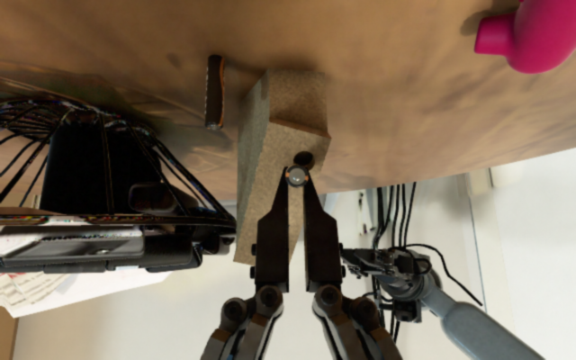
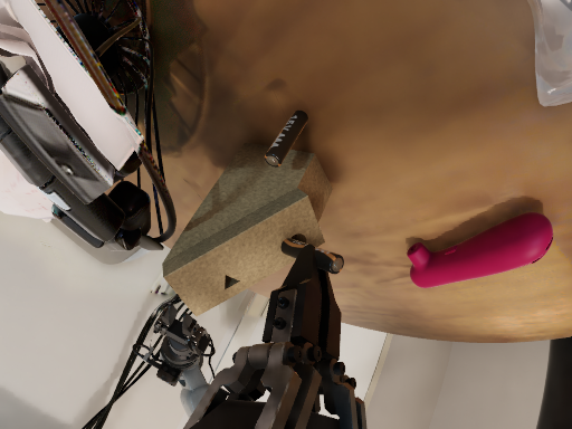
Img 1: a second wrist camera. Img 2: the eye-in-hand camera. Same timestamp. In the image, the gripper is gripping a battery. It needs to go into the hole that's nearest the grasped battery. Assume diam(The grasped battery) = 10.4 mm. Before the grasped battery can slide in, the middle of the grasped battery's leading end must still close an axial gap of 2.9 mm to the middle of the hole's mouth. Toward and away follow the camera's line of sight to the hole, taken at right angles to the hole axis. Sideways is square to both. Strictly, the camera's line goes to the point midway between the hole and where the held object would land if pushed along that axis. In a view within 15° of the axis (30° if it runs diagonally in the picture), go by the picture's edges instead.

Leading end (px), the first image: (294, 172)
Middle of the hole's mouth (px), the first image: (304, 161)
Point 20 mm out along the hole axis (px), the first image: (307, 173)
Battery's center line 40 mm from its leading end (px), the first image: (296, 176)
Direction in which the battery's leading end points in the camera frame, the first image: [-0.01, -0.06, 1.00]
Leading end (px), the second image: (287, 245)
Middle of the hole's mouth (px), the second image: (297, 243)
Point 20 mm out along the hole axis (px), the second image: (311, 258)
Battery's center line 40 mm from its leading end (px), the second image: (332, 263)
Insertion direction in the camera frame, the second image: [-0.39, -0.37, 0.84]
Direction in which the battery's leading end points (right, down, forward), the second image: [-0.58, -0.14, 0.80]
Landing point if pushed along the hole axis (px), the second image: (285, 243)
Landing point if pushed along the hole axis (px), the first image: (293, 171)
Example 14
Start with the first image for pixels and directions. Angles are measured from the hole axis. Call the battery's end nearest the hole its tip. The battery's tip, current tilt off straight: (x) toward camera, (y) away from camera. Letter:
y
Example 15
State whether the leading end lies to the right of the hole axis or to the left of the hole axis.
Left
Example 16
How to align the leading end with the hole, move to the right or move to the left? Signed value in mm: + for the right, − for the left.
7.1
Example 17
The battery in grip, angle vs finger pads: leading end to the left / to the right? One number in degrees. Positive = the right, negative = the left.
-1
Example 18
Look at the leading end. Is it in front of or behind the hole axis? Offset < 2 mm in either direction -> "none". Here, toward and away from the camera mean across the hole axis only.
Behind
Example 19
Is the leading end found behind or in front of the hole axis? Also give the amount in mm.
Behind, 4.5 mm
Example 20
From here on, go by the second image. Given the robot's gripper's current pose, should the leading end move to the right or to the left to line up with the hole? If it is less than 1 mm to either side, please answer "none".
Right
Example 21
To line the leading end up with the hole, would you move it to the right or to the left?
Right
